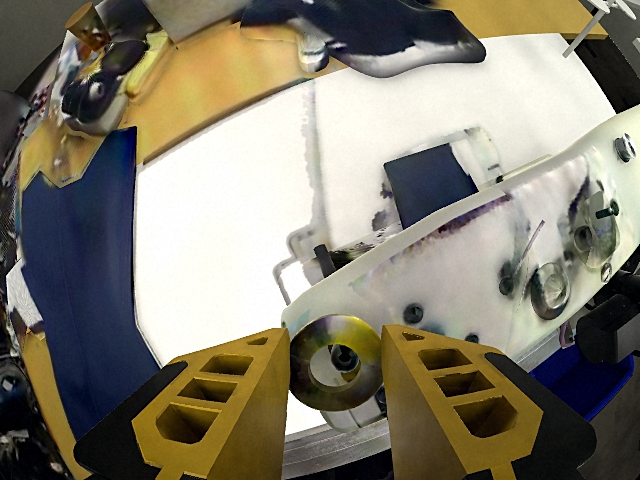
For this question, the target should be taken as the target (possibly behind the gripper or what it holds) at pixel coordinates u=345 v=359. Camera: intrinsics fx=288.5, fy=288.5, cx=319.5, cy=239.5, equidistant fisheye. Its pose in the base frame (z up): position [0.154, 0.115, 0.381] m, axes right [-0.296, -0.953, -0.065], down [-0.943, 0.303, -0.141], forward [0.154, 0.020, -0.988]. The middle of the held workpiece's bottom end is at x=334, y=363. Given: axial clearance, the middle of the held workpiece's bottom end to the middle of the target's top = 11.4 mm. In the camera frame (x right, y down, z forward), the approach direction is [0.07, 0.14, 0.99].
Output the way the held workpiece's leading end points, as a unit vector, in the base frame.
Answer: [0.08, -0.02, -1.00]
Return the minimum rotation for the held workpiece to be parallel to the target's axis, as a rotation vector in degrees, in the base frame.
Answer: [1, 5, 0]
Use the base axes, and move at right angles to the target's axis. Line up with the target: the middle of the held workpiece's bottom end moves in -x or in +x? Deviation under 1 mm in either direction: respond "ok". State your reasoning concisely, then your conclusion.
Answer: Move right ≈ 4.1 mm, along [-0.28, -0.96, 0.00]
Move away from the camera ≈ 1.8 mm, along [-0.96, 0.28, 0.00]
x: 4.1 × -0.28 + 1.8 × -0.96 = -2.9 mm
Answer: -x
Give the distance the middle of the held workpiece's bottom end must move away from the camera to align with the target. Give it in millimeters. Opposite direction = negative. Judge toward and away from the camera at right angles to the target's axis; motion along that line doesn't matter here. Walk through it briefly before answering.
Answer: Leading end at x=334, y=363, target at x=345, y=359
Gap along the axis ≈ 11.4 mm
Pushed straight on, it lands at x=334, y=355
Its miss has a component of 4.4 px toward the camera
Scale that way ≈ 2.41 px/mm
Offset = 4.4 / 2.41 = 1.8 mm
Answer: +1.8
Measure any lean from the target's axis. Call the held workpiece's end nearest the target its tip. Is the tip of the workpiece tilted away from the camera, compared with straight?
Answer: No
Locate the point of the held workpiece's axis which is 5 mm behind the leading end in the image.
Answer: x=334, y=368
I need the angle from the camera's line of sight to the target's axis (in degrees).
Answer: 16 degrees
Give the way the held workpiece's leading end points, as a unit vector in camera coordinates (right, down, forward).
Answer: [0.05, 0.06, 1.00]
